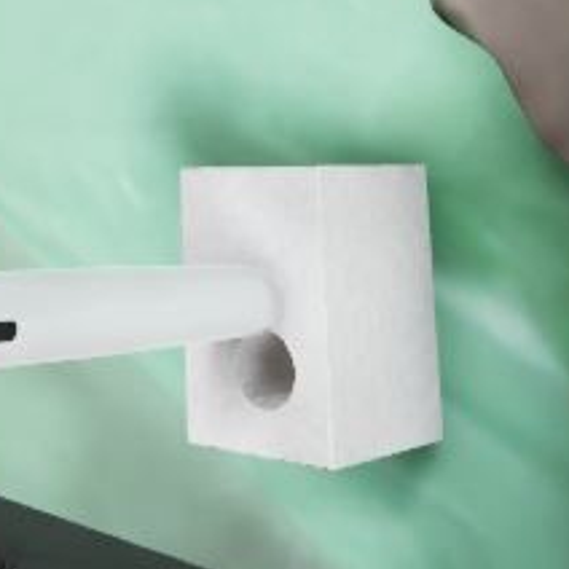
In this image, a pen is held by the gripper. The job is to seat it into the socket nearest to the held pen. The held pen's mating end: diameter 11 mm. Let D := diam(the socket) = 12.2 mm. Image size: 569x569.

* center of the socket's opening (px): (264, 368)
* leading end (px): (261, 298)
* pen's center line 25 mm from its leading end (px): (157, 306)
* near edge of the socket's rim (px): (294, 365)
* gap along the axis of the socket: 1.4 mm
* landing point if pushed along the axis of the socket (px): (267, 298)

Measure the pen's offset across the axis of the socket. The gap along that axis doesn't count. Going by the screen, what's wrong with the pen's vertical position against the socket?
It's high

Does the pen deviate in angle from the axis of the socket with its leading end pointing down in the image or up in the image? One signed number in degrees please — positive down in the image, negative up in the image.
1

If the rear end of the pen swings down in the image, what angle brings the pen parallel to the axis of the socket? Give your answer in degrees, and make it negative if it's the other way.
1

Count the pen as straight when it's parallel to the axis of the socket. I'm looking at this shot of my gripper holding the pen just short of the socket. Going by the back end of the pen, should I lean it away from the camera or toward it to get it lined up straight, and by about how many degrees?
Away from the camera, 2°
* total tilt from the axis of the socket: 3°
